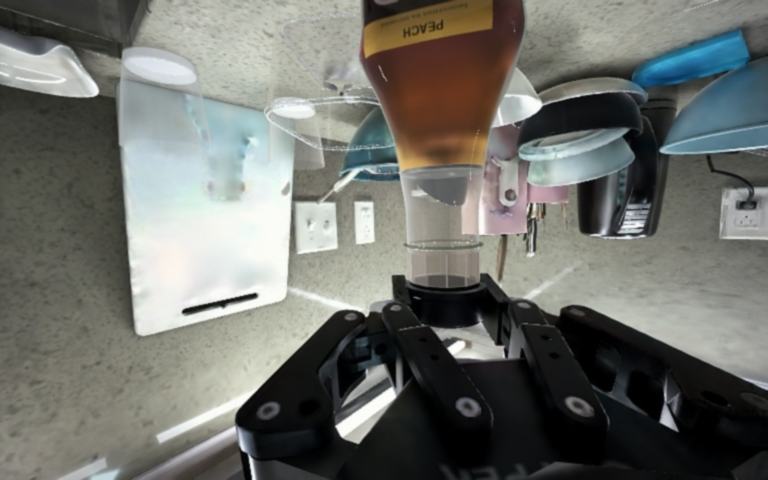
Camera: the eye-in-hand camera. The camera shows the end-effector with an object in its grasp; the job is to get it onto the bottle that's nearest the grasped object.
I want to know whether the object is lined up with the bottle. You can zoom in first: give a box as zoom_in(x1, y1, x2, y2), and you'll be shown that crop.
zoom_in(360, 220, 510, 370)
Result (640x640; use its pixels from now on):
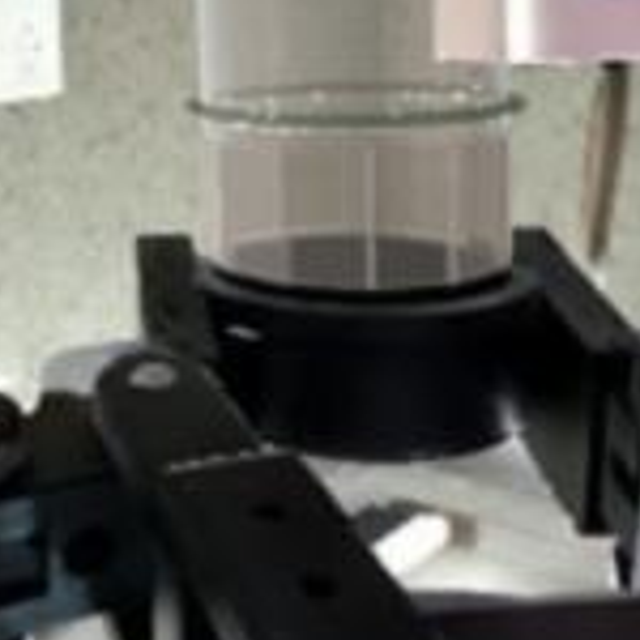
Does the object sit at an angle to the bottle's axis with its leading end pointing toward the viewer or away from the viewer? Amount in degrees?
0 deg
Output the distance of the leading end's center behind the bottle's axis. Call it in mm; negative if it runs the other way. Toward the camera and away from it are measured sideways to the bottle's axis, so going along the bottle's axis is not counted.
4.6
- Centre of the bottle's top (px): [355, 250]
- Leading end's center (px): [359, 267]
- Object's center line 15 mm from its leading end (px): [359, 388]
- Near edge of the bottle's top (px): [355, 289]
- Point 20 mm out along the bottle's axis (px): [357, 416]
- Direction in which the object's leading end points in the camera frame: [-0.02, -1.00, -0.09]
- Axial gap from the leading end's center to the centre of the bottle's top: 3.1 mm
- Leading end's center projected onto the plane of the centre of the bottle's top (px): [358, 242]
